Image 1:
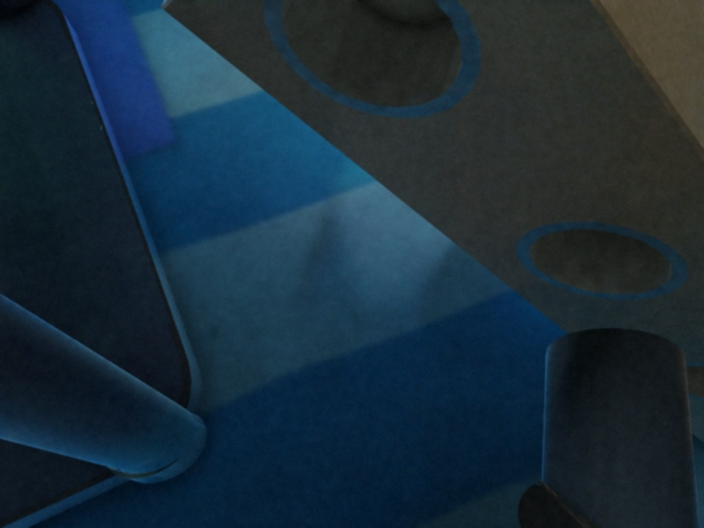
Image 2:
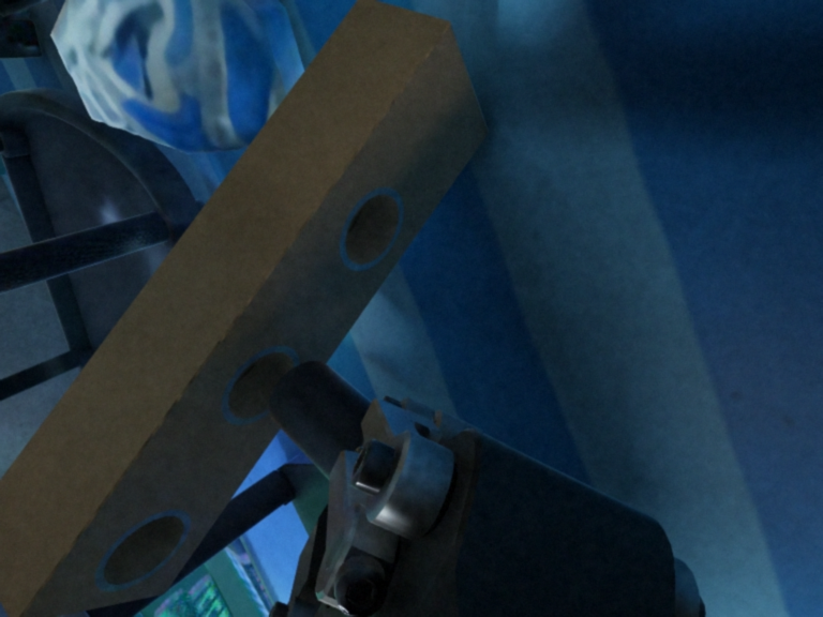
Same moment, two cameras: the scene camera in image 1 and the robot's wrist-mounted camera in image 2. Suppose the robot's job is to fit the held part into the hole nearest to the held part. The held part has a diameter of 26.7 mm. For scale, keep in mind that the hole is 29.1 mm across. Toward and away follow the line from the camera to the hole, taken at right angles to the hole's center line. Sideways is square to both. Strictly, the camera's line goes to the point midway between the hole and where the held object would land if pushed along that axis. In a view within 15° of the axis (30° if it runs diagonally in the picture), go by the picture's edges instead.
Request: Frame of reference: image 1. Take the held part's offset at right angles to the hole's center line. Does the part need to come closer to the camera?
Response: Yes.
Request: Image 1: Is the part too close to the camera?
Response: No.
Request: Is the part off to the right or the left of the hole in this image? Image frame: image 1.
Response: The right
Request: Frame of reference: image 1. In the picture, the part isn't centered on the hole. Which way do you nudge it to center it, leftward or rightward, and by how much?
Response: Leftward, 6 mm
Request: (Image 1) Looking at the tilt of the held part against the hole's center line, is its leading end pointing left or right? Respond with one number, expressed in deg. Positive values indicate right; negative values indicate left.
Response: -9
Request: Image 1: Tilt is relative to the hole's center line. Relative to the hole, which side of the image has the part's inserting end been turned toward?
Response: Left
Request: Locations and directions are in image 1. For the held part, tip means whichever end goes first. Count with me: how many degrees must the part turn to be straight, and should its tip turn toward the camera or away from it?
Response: 6 degrees, toward the camera.
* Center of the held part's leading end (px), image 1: [612, 357]
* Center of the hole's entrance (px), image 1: [597, 264]
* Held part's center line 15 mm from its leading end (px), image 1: [614, 426]
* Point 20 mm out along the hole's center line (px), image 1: [581, 349]
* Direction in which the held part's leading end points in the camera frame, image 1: [0.19, -0.84, 0.50]
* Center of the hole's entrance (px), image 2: [262, 385]
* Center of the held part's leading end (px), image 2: [302, 394]
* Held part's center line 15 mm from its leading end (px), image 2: [326, 416]
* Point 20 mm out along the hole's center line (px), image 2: [297, 416]
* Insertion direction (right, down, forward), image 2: [-0.75, -0.48, 0.47]
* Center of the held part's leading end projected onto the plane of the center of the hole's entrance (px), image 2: [270, 366]
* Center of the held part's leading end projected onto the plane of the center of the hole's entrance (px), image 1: [626, 279]
